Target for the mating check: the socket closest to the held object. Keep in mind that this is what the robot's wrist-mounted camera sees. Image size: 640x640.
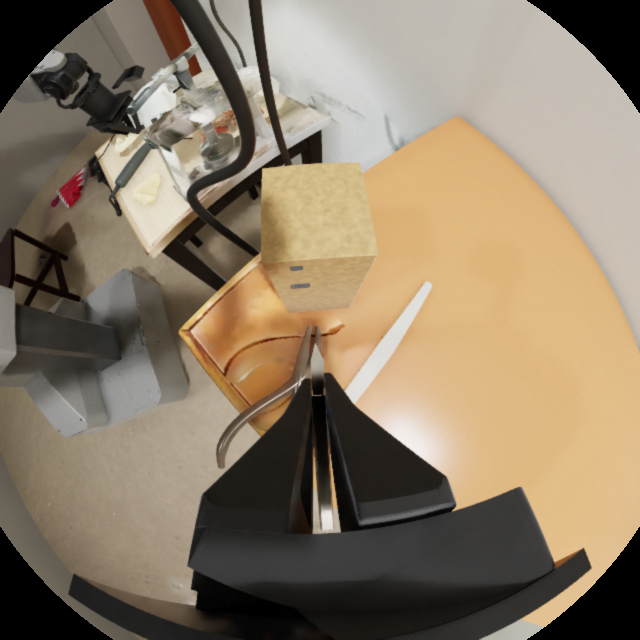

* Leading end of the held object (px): [315, 342]
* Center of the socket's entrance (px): [300, 286]
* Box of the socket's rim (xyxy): [291, 283, 309, 288]
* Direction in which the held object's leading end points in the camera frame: [-0.06, -0.99, 0.14]
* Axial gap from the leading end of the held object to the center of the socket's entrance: 27 mm
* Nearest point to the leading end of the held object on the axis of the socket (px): [304, 343]
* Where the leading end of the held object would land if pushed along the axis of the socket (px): [310, 285]
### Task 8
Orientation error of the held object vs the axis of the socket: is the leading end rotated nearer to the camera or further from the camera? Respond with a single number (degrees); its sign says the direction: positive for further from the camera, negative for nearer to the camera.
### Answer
-2
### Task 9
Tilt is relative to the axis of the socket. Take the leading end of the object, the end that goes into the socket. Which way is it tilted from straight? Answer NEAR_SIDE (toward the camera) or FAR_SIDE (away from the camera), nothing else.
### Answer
NEAR_SIDE
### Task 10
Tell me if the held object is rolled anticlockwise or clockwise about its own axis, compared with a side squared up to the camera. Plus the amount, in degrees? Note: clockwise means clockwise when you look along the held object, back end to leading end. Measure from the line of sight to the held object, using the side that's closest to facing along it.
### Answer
Hard to tell from this view: somewhere between 33° clockwise and 2° clockwise. A closer look or another angle would help.
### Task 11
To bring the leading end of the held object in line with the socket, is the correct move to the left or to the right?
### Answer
Left
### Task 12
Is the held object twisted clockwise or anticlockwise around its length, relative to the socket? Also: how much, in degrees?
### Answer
Hard to tell from this view: probably between 29° clockwise and 1° anticlockwise. A closer look or another angle would help.
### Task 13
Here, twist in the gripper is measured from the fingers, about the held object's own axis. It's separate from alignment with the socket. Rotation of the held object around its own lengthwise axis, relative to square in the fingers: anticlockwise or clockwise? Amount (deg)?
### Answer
Unclear from this view: probably between 14° clockwise and 17° anticlockwise. A closer look or another angle would help.
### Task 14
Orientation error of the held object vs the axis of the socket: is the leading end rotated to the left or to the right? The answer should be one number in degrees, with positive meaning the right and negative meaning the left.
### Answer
1
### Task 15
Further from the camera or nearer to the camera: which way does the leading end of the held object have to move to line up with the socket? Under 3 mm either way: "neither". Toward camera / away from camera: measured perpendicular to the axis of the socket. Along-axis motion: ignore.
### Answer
neither
